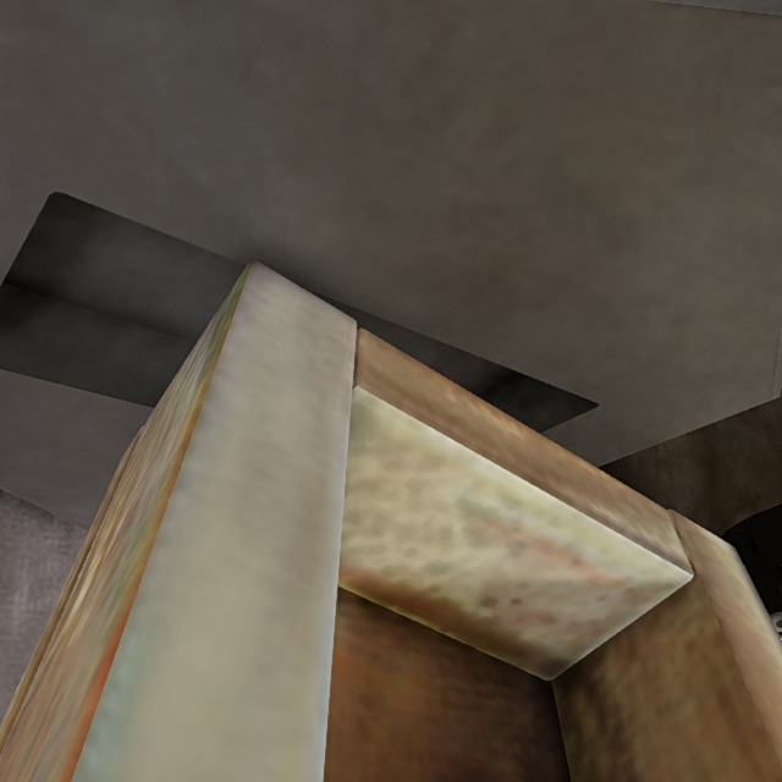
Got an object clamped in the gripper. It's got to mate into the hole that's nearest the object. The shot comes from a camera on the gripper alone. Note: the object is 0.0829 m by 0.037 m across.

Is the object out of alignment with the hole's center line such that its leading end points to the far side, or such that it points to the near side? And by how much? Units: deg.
Far side, 27 deg

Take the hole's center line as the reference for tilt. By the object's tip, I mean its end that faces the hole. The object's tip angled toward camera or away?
away

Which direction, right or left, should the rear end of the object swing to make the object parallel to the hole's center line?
Right

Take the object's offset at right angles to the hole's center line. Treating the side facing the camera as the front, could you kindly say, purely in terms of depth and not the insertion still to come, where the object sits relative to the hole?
Behind it

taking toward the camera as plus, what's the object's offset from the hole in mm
-3 mm

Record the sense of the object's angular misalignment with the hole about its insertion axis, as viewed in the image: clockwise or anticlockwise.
anticlockwise

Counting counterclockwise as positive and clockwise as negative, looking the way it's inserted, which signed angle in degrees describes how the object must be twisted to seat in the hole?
-2°
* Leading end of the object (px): (443, 503)
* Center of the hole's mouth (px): (310, 384)
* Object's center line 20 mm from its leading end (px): (452, 618)
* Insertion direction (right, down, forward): [-0.04, -0.89, 0.46]
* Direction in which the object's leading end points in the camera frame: [0.00, -0.58, 0.82]
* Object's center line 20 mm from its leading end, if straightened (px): (453, 648)
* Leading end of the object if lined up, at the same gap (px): (308, 501)
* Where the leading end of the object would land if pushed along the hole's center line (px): (435, 388)
